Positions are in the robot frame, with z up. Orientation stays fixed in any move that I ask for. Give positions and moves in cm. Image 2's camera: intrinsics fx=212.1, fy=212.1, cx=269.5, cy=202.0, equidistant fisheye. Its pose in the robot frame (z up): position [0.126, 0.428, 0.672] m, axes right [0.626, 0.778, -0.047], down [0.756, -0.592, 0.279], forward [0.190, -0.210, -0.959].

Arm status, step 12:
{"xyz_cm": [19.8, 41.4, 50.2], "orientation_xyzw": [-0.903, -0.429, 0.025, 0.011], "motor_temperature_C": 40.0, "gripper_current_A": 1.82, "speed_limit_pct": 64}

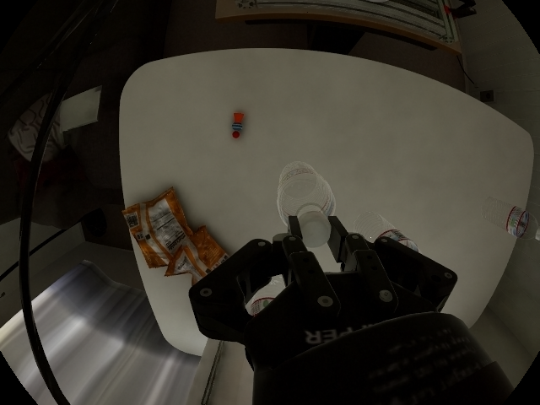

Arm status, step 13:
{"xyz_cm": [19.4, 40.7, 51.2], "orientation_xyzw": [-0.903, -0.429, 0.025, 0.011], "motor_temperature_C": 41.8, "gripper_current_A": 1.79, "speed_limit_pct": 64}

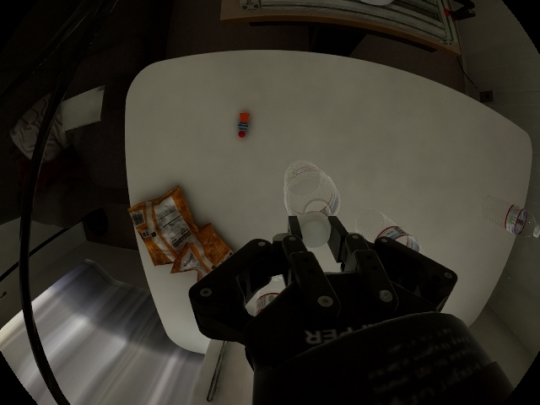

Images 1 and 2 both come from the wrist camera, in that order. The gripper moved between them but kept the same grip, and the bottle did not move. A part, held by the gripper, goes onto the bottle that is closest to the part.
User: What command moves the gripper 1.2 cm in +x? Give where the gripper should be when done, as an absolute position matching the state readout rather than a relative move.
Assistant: [20.6, 40.7, 51.2]
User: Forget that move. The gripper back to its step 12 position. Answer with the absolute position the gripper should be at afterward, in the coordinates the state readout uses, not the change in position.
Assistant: [19.8, 41.4, 50.2]
